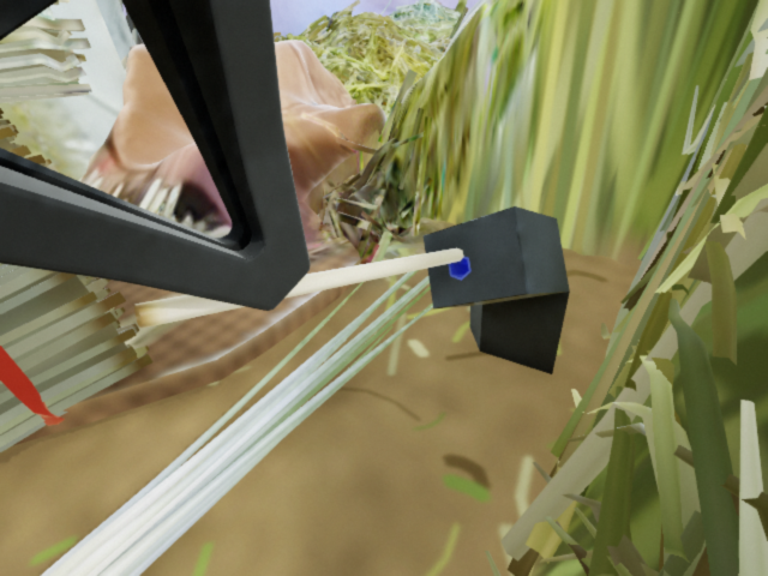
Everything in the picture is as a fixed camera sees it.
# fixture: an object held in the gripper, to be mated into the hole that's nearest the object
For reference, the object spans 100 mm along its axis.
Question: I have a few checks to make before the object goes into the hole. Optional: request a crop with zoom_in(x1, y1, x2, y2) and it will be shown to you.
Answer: zoom_in(380, 190, 500, 310)
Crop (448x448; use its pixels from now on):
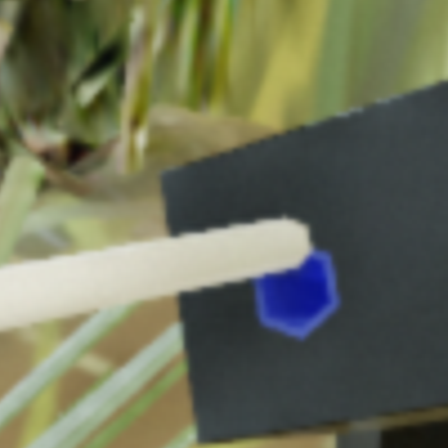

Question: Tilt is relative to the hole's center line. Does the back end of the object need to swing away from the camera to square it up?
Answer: No

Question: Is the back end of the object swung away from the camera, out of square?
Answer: Yes

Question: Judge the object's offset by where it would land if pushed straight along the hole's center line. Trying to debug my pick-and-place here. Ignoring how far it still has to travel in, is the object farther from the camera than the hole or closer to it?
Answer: Closer

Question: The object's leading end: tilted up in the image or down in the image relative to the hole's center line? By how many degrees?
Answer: up, 9.3°

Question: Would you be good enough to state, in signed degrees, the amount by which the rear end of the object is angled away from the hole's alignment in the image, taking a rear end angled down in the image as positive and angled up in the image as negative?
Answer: +9.3°

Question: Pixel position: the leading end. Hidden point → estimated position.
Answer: (291, 242)

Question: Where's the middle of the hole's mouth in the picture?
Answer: (294, 289)

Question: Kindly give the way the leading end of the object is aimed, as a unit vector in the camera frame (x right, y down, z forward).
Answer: [0.73, -0.17, 0.66]

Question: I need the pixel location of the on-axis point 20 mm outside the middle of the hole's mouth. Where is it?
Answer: (168, 285)

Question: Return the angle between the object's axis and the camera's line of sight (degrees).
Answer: 37.4°

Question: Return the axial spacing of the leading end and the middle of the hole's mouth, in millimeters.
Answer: 3.3 mm

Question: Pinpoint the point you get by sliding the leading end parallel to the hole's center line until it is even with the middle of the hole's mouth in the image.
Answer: (310, 244)
